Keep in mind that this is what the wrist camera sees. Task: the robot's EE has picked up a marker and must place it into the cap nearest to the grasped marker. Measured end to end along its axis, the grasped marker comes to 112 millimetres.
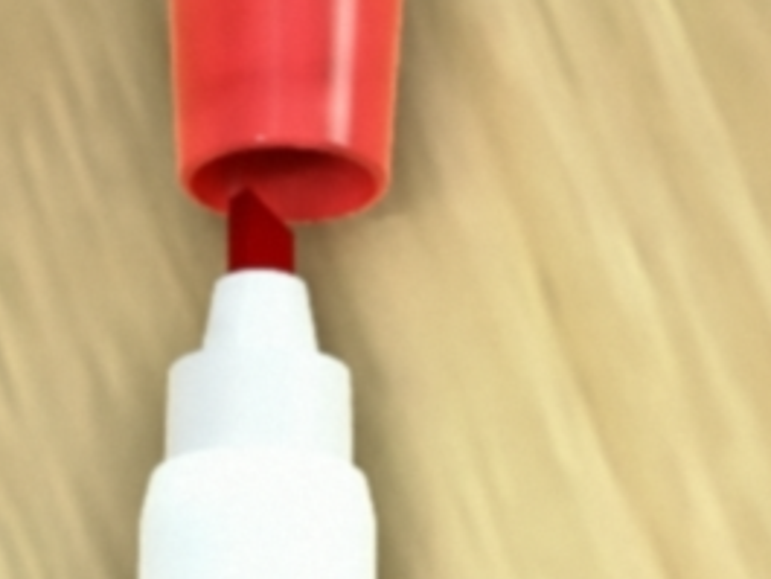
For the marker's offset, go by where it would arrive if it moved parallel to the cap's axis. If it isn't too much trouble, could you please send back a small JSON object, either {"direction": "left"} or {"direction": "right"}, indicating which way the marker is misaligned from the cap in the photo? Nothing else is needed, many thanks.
{"direction": "left"}
